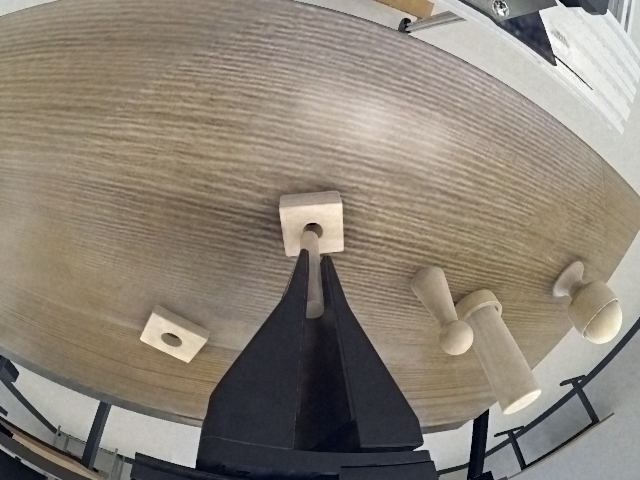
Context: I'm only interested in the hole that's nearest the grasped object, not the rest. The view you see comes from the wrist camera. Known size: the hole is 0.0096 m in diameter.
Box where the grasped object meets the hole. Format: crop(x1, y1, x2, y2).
crop(260, 220, 360, 320)
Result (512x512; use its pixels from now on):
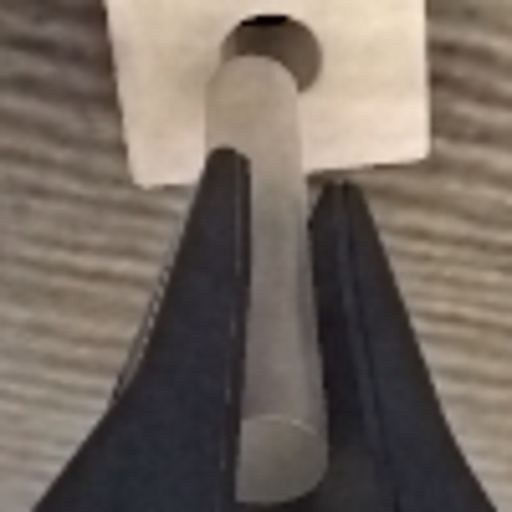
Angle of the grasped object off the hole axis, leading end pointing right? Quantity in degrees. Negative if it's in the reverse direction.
+1
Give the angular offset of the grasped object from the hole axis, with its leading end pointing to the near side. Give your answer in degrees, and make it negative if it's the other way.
0
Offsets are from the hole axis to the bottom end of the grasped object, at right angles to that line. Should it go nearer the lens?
Yes
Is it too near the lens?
No
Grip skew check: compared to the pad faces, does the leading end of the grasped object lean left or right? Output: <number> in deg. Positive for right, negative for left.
0
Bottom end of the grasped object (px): (251, 91)
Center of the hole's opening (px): (270, 60)
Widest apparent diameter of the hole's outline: 101 px
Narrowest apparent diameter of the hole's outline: 86 px
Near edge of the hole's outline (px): (266, 16)
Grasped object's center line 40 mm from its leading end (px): (264, 382)
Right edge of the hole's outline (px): (321, 56)
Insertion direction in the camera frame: [-0.07, -0.54, 0.84]
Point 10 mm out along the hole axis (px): (275, 117)
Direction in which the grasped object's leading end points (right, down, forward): [-0.05, -0.54, 0.84]
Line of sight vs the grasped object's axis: 33 degrees
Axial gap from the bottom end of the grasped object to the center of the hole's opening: 2.5 mm
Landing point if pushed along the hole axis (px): (250, 78)
